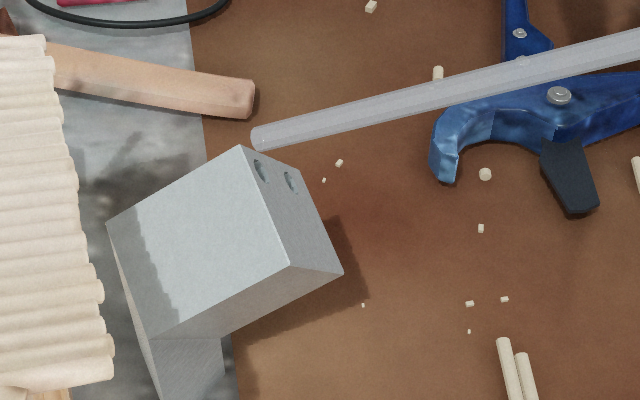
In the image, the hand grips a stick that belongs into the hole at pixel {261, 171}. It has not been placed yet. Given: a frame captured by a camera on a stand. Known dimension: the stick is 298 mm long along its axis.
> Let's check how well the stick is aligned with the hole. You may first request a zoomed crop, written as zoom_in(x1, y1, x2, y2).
zoom_in(190, 60, 350, 220)
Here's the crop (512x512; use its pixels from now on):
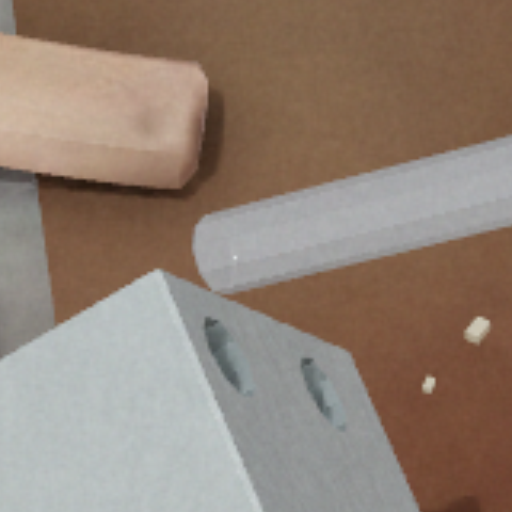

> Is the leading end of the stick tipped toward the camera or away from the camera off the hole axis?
away

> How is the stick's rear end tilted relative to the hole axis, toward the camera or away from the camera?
toward

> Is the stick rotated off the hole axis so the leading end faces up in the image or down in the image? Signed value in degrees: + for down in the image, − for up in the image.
-14

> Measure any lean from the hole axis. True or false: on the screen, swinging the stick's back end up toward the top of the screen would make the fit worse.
False

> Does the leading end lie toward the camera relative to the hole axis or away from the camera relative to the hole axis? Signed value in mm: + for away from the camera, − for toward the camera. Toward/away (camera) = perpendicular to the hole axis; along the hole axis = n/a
6.5

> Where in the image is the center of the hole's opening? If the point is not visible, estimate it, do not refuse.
(229, 357)

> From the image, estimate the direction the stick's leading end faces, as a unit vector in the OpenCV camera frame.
[-0.88, 0.18, 0.44]

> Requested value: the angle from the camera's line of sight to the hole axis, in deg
72 degrees

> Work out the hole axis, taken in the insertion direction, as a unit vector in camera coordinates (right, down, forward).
[-0.85, 0.46, 0.26]

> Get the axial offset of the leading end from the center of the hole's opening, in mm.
1.3 mm

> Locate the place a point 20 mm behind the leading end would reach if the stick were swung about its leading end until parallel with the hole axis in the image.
(406, 143)

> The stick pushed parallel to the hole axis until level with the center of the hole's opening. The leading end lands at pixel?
(200, 262)

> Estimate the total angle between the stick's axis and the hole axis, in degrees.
19 degrees
